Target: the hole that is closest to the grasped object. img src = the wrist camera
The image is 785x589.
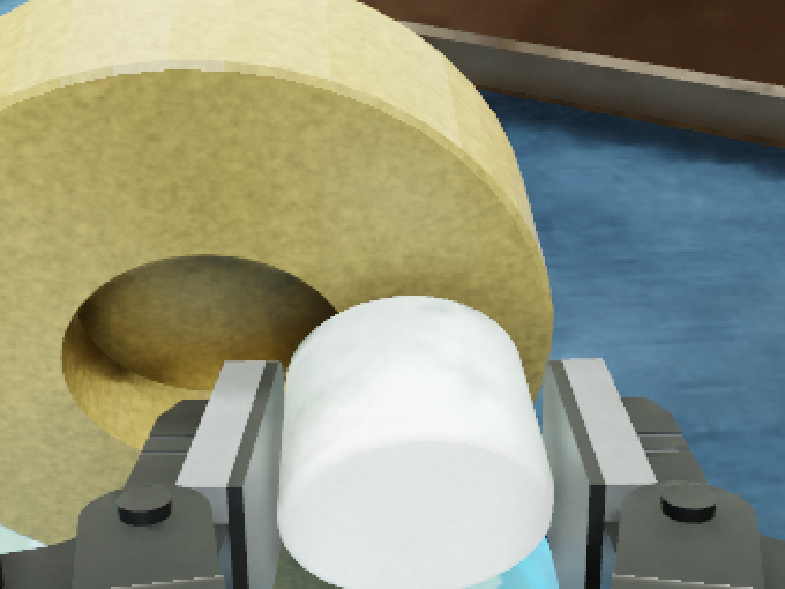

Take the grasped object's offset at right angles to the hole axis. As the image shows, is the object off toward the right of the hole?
Yes

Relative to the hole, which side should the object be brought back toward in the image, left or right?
Left

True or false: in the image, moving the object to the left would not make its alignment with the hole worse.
True

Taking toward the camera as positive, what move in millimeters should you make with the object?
1 mm

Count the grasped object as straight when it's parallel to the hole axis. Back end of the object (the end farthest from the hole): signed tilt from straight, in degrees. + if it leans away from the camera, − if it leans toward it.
2°
